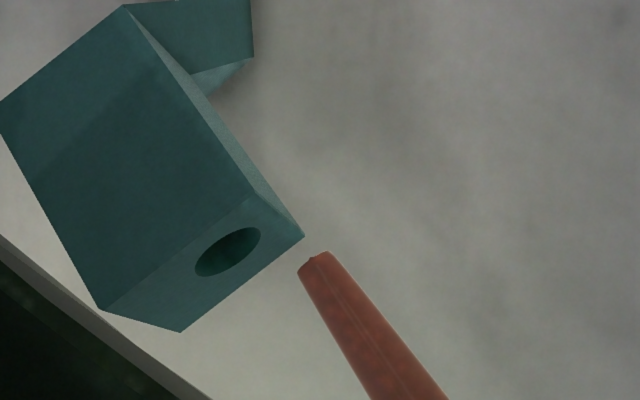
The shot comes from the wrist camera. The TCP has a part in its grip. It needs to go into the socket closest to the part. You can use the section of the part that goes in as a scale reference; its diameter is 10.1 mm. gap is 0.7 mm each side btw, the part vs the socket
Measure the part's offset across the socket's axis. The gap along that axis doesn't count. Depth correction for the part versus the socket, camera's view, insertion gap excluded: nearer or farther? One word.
nearer

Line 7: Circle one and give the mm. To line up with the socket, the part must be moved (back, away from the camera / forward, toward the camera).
Forward, toward the camera, 3.5 mm

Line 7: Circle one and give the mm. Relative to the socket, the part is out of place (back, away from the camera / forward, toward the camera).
Back, away from the camera, 3.5 mm

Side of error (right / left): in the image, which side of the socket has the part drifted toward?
Right

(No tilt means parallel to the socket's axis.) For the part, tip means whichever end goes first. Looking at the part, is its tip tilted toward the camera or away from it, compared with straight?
toward
